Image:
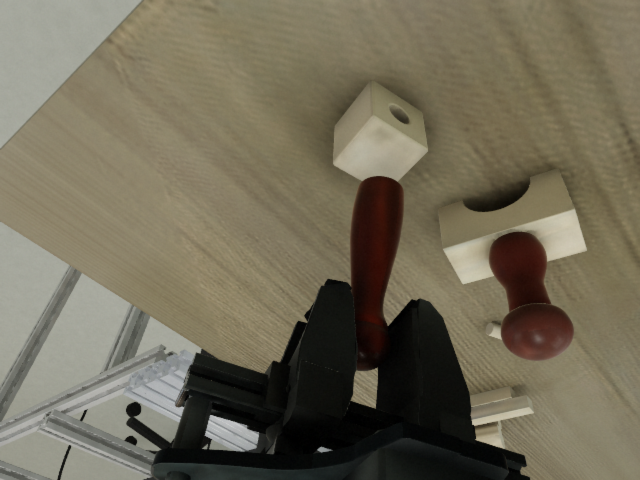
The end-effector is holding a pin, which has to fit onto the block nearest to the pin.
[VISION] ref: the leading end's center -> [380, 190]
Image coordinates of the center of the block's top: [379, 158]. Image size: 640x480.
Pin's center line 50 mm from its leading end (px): [366, 305]
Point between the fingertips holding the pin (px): [364, 313]
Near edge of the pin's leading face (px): [380, 174]
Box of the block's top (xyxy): [331, 116, 429, 196]
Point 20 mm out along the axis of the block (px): [379, 189]
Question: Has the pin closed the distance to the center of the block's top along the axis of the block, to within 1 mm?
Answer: No
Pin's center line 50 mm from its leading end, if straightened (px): [381, 291]
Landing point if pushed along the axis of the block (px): [380, 158]
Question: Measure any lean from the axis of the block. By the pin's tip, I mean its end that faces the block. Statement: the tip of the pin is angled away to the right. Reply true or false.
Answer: true
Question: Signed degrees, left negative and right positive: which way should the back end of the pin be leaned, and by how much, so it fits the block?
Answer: +5.9°
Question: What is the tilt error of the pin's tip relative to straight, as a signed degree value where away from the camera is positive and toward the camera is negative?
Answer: -10.6°
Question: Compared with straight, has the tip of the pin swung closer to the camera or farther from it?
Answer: closer
